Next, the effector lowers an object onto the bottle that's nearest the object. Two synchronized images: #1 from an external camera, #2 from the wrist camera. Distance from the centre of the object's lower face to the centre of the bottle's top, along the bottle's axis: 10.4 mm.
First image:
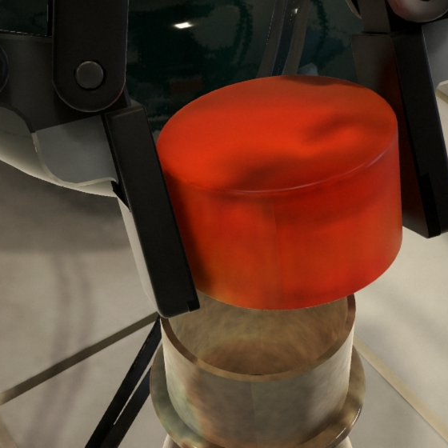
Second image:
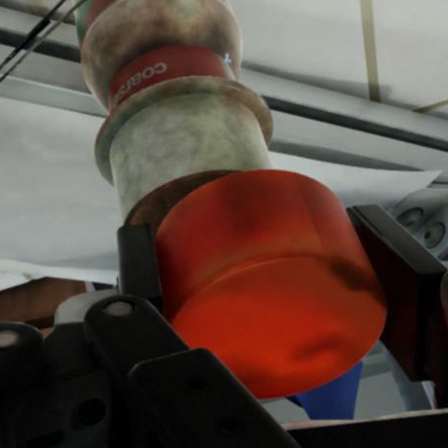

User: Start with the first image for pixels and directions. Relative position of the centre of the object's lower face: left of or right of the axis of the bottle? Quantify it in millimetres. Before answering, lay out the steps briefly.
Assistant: Leading end at (287, 240), bottle at (256, 302)
Gap along the axis ≈ 10.4 mm
Pushed straight on, it lands at (286, 277)
Its miss has a component of 29.7 px right
Scale that way ≈ 5.15 px/mm
Offset = 29.7 / 5.15 = 5.8 mm
Answer: 5.8 mm right
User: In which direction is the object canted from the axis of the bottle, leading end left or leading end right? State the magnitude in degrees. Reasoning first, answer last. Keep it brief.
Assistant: Leading end at (287, 240)
20 mm back along its center line: (276, 149)
If it were straight, that would be at (289, 161)
The difference has a component of 13.0 px left
At about 5.64 px/mm, that's 13.0 / 5.64 = 2.3 mm
Its back end leans asin(2.3 / 20) = 7° that way, so its leading end points right
Answer: 7° right
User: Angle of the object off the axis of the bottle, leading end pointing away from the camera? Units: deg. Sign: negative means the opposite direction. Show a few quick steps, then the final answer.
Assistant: If it were straight, the object would be seen about 44° from end-on
It's seen about 55° from end-on
Its back end leans 55 - 44 = 11° away from the camera, so its leading end points towards the camera
Answer: -11
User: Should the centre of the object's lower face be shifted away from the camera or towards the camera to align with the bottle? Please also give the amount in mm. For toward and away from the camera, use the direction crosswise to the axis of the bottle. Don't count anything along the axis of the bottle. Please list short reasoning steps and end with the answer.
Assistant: The first image: leading end at (287, 240), bottle at (256, 302)
The second image: leading end at (249, 245), bottle at (204, 222)
Let g be the gap along the axis, d the offset away from the first image's camera, and s the offset to the right in the first image
s ≈ 5.8 mm
In the first image it looks 11.7 mm out along the axis: 0.66 g + 0.76 d - 0.02 s = 11.7
In the second image it looks 7.1 mm out along the axis: 0.83 g - 0.48 d + 0.29 s = 7.1
Solving: g = 10.3 mm, d = 6.6 mm
Answer: 6.6 mm towards
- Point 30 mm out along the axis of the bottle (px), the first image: (256, 188)
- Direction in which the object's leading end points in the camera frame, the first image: [0.15, 0.83, 0.54]
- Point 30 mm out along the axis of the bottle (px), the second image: (234, 341)
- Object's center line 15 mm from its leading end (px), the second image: (265, 297)
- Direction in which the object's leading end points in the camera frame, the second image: [-0.08, -0.62, 0.78]
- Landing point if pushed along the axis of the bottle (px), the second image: (238, 207)
